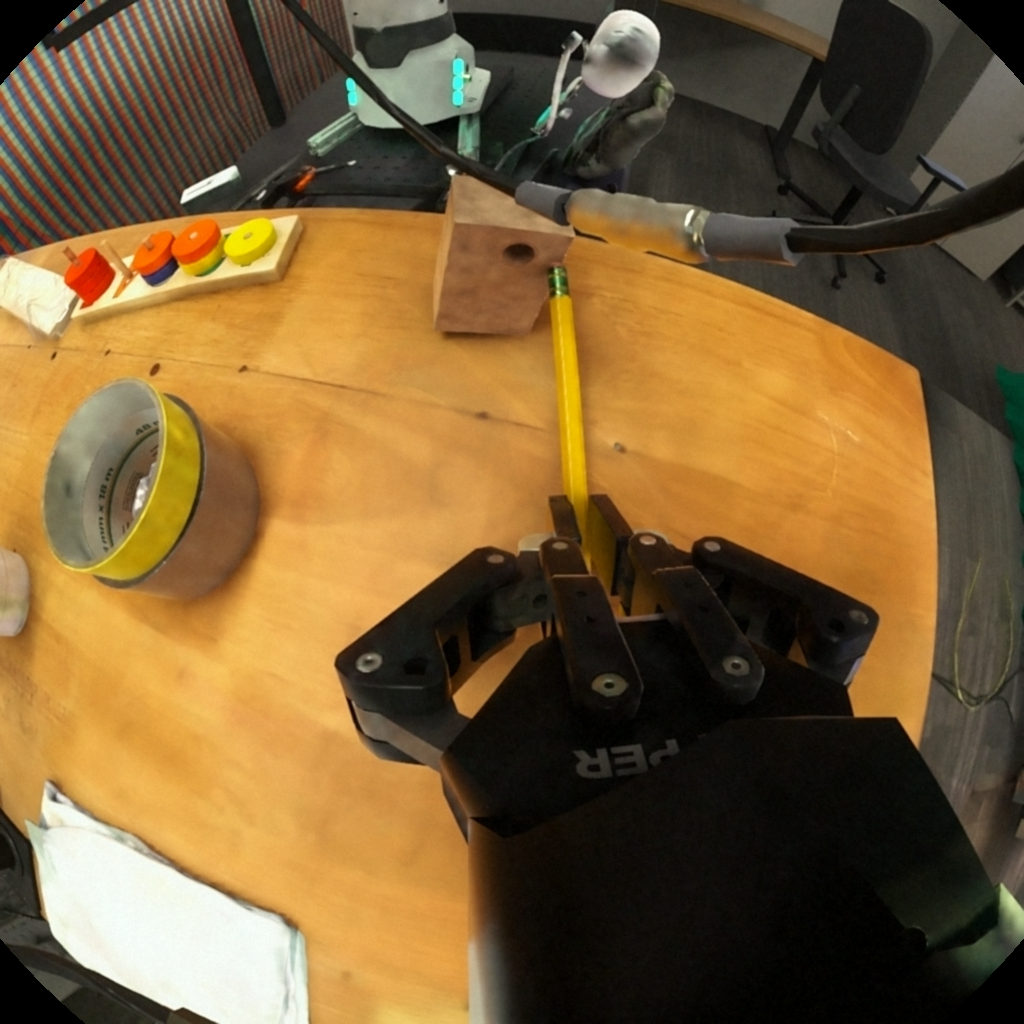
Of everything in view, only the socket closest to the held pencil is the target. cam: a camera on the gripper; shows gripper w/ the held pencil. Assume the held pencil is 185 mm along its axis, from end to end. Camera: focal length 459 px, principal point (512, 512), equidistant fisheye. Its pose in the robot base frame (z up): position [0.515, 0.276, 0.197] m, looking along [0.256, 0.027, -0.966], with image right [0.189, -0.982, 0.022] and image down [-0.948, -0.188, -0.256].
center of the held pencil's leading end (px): (556, 263)
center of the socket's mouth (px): (518, 254)
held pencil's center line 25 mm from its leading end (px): (561, 313)
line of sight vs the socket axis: 44°
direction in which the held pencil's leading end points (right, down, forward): [-0.05, -1.00, 0.03]
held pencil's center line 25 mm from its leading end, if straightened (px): (565, 305)
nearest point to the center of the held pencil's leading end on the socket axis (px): (518, 255)
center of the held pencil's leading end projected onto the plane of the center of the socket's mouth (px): (555, 262)

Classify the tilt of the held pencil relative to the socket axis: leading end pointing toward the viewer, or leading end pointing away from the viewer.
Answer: toward

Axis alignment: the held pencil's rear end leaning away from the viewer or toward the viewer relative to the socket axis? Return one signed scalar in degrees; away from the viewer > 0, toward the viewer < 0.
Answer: 12

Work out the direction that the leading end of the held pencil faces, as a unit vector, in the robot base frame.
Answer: [0.94, 0.24, 0.23]

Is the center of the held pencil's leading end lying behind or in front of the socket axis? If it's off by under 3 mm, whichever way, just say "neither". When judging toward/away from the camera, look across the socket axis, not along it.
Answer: behind

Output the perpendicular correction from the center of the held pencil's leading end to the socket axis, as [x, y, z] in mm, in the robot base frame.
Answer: [-4.6, 15.6, 5.3]

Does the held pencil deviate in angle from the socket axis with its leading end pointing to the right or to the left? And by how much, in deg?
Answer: 5° right

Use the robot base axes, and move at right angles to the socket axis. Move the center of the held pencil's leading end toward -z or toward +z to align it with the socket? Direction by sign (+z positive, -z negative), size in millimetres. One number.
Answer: 5
